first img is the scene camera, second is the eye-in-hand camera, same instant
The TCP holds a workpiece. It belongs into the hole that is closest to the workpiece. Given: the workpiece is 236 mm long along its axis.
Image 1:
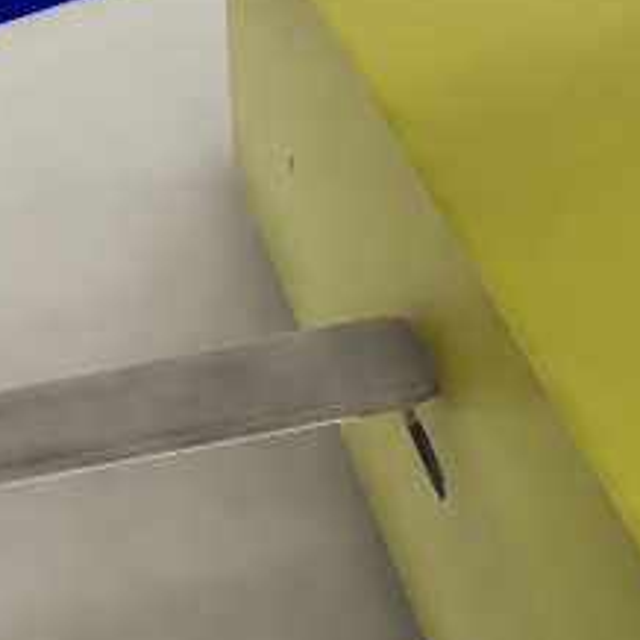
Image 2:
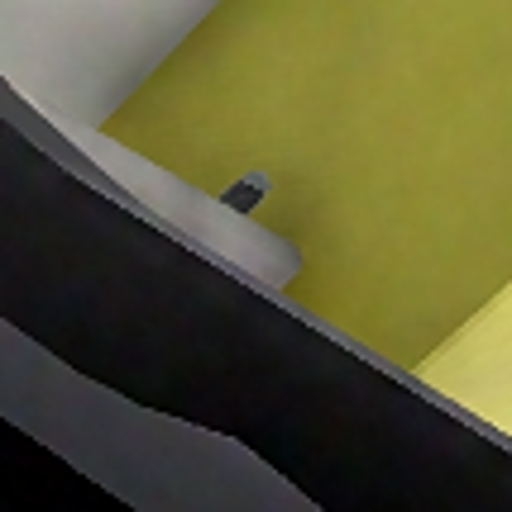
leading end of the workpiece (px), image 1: [422, 354]
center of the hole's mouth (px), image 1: [422, 443]
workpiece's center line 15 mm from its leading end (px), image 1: [245, 389]
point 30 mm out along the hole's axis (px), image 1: [85, 489]
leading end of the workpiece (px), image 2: [268, 288]
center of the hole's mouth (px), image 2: [220, 217]
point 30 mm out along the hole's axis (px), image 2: [45, 126]
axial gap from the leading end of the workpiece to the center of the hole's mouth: 0.3 mm
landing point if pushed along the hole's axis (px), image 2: [269, 289]
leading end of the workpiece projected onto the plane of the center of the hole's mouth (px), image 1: [426, 353]
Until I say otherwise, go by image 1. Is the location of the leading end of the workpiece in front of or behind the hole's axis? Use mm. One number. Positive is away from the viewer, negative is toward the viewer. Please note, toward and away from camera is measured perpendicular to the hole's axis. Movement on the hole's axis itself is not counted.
-7.0
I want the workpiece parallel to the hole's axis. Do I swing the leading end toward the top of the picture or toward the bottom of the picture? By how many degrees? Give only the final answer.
down, 3 degrees
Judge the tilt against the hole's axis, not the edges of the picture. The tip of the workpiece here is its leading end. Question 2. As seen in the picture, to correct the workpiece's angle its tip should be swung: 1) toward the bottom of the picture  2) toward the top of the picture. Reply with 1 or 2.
1
